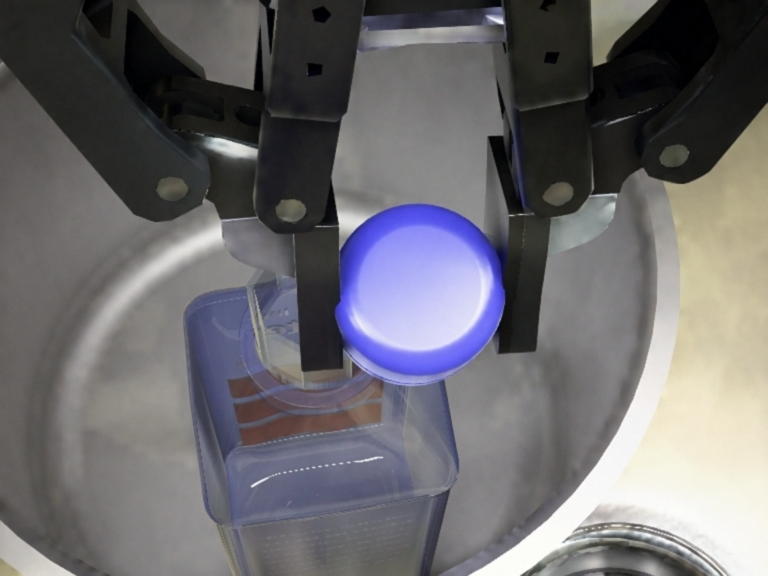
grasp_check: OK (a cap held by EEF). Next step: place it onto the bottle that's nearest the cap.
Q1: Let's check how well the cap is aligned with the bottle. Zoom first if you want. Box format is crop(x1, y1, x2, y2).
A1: crop(110, 106, 580, 576)
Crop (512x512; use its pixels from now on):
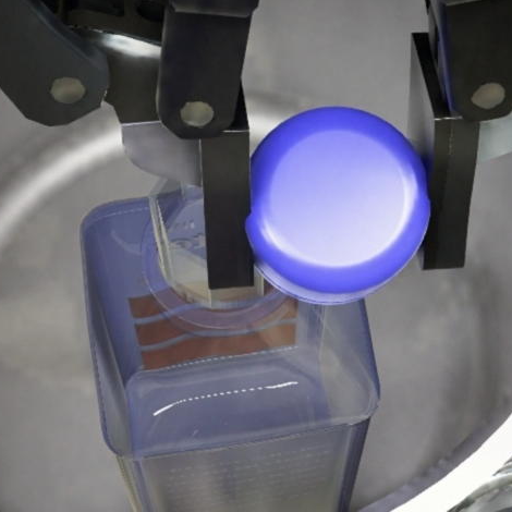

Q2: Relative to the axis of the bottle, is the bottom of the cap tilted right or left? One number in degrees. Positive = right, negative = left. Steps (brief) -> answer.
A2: Bottom at (328, 215)
20 mm back along its center line: (336, 198)
If it were straight, that would be at (333, 163)
The difference has a component of 3.1 px right
At about 6.16 px/mm, that's 3.1 / 6.16 = 0.5 mm
Its top leans asin(0.5 / 20) = 1° that way, so its bottom points left
=> -1

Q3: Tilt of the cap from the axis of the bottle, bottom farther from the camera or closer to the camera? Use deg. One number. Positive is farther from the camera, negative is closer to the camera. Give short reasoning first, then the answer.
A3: If it were straight, the cap would be seen about 25° from end-on
It's seen about 8° from end-on
Its top leans 25 - 8 = 17° closer to the camera, so its bottom points farther from the camera
=> 17

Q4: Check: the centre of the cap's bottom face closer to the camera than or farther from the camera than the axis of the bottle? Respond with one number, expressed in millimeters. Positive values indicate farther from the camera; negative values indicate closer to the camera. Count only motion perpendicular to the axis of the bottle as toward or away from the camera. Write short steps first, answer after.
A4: Bottom at (328, 215), bottle at (219, 203)
Gap along the axis ≈ 7.8 mm
Pushed straight on, it lands at (326, 233)
Its miss has a component of 27.0 px closer to the camera
Scale that way ≈ 5.01 px/mm
Offset = 27.0 / 5.01 = 5.4 mm
=> -5.4

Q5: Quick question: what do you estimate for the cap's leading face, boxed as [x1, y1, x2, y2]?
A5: [239, 127, 417, 304]

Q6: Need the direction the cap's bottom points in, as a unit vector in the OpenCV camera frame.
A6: [-0.05, 0.14, 0.99]
